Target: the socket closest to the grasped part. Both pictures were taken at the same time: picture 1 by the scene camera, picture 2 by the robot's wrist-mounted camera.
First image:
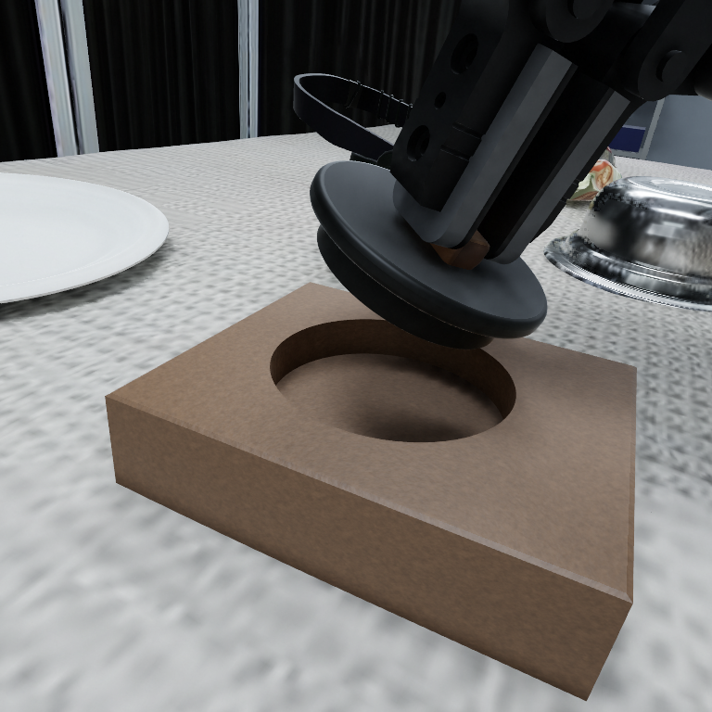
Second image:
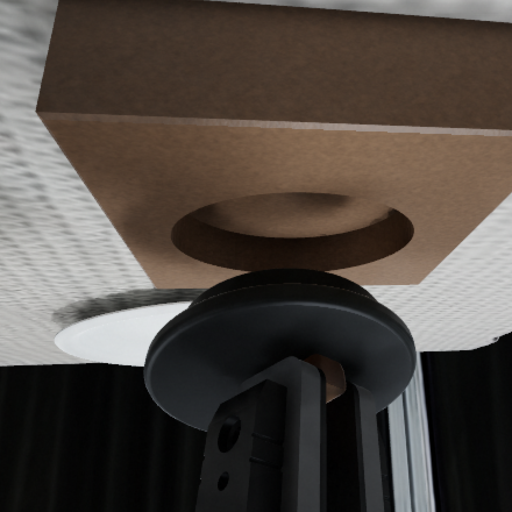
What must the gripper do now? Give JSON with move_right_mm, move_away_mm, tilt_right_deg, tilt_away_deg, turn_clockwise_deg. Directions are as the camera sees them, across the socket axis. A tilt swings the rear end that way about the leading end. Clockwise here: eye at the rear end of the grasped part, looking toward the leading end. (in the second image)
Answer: {"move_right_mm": 2.8, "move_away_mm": 0.1, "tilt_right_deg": -1, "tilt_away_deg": 24, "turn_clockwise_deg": 0}
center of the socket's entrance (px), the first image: (392, 369)
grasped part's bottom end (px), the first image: (409, 278)
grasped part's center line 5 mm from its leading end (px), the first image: (420, 261)
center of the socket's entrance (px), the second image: (295, 240)
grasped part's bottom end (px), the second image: (284, 332)
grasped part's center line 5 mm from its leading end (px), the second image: (285, 351)
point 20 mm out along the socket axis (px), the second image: (296, 319)
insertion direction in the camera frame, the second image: [-0.06, -0.91, 0.40]
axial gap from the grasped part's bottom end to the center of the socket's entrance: 23.1 mm
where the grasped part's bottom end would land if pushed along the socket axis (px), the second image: (284, 240)
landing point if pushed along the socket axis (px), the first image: (396, 364)

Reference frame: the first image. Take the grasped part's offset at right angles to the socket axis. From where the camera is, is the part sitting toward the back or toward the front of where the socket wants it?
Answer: back

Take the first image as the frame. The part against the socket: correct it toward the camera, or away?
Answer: toward the camera
